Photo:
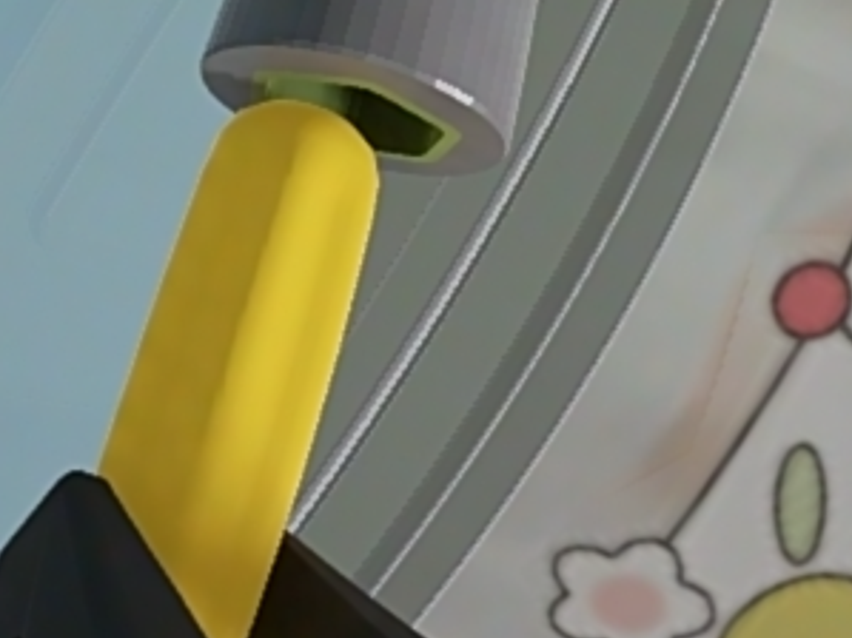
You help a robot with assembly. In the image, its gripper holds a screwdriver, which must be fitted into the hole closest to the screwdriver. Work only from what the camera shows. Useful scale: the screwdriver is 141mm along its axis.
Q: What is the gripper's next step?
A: Swing the screwdriver's rear end 9° away from the viewer, pivoting on its leading end. Shift the screwdriver 4.0 mm to the right and 2.2 mm toward the viewer. Then slide it straight in.

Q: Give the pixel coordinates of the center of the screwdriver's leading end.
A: (308, 122)

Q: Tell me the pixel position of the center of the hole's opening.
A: (350, 120)

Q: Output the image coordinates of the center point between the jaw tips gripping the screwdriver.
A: (146, 538)

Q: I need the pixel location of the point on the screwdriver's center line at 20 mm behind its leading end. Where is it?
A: (251, 305)

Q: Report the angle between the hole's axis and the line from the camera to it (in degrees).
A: 72°

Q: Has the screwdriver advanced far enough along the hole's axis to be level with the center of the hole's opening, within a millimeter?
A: Yes

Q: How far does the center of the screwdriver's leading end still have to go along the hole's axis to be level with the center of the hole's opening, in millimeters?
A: 0.8 mm

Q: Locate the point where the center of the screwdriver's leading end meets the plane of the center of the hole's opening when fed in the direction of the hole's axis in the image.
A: (310, 115)
